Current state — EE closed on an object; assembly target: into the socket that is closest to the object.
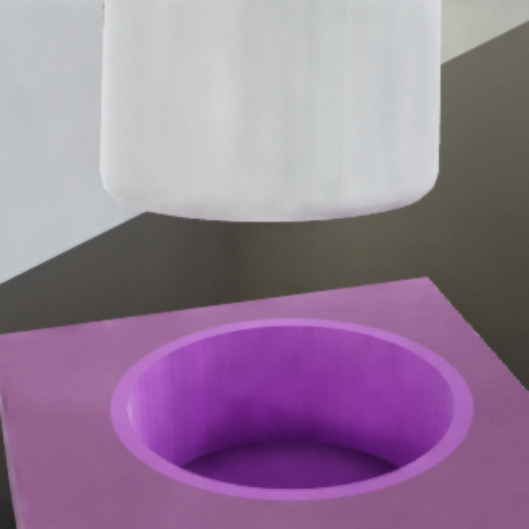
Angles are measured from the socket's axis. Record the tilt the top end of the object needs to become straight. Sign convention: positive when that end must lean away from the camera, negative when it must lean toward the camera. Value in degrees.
-11°
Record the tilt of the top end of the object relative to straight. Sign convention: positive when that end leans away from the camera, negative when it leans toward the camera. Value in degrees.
11°
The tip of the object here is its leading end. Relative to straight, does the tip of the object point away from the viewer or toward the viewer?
toward
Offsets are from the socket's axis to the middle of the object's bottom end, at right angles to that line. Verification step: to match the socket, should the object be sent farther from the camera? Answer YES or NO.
NO
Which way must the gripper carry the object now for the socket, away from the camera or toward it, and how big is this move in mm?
Toward the camera, 5 mm.
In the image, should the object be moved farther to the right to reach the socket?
Yes
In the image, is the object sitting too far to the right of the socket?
No
